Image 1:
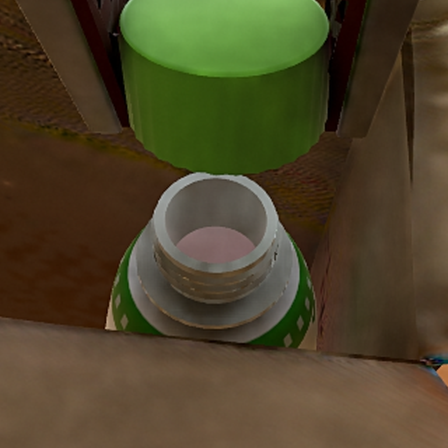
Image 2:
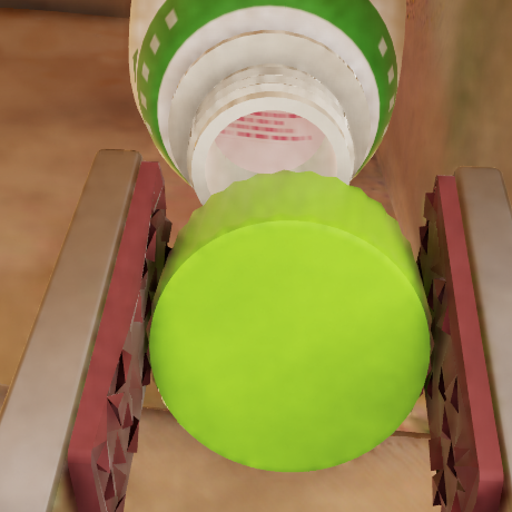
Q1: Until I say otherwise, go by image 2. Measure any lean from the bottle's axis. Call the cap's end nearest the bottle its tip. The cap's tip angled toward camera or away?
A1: away
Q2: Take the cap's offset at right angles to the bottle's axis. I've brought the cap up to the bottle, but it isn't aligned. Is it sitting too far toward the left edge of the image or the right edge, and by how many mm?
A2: The right edge, 1.8 mm
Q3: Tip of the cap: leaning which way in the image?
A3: Right
